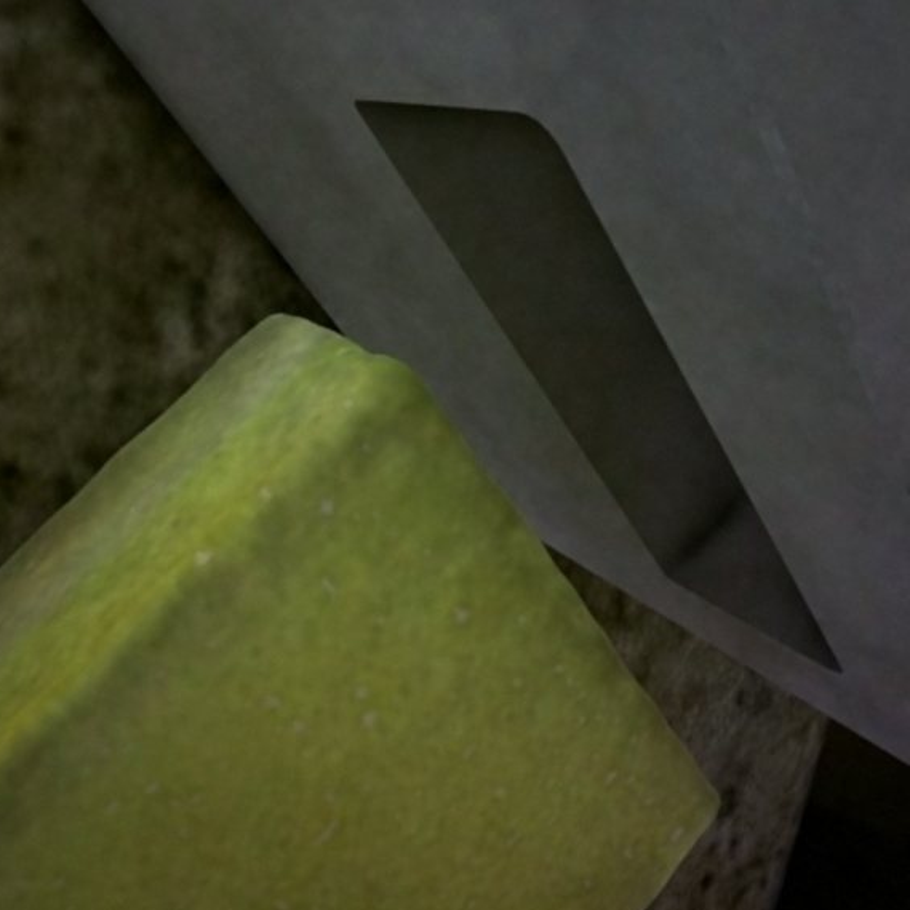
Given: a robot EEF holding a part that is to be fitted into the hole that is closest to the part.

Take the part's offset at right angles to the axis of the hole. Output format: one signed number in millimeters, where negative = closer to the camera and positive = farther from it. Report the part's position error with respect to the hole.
2.5
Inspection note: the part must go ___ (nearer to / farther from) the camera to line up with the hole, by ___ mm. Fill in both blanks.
Nearer to, 2.5 mm
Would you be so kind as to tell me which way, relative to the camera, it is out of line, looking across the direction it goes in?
Away from the camera
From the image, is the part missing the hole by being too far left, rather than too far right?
No
